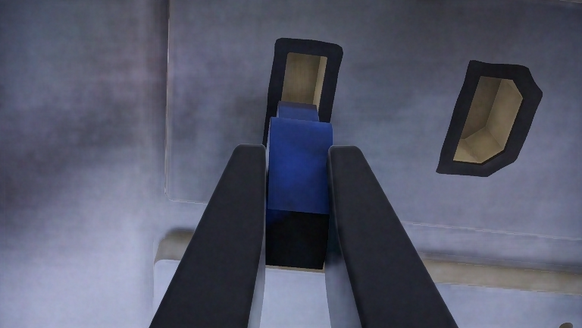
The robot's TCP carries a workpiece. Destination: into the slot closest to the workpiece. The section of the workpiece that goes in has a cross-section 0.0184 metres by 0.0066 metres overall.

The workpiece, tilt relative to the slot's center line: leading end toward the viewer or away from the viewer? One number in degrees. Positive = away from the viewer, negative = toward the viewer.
-0.9
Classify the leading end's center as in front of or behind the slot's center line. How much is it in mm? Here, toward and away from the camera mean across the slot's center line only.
Behind, 5.1 mm
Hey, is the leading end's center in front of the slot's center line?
No
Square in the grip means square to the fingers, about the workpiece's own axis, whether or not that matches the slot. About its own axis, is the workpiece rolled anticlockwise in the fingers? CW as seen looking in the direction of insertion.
No
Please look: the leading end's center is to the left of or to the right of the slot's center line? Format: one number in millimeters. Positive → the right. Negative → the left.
-2.4
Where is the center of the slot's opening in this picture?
x=300, y=104
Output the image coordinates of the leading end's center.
x=290, y=149
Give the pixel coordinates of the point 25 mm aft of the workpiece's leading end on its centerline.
x=296, y=237
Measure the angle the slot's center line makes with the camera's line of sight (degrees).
23.6°
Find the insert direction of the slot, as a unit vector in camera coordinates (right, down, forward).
[-0.03, -0.50, 0.87]
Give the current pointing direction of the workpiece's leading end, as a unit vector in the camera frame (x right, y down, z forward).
[-0.03, -0.51, 0.86]
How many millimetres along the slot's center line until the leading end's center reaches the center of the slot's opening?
8.3 mm
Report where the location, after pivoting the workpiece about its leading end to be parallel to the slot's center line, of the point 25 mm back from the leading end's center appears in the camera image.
x=295, y=235
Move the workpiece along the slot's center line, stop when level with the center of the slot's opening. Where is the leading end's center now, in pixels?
x=289, y=129
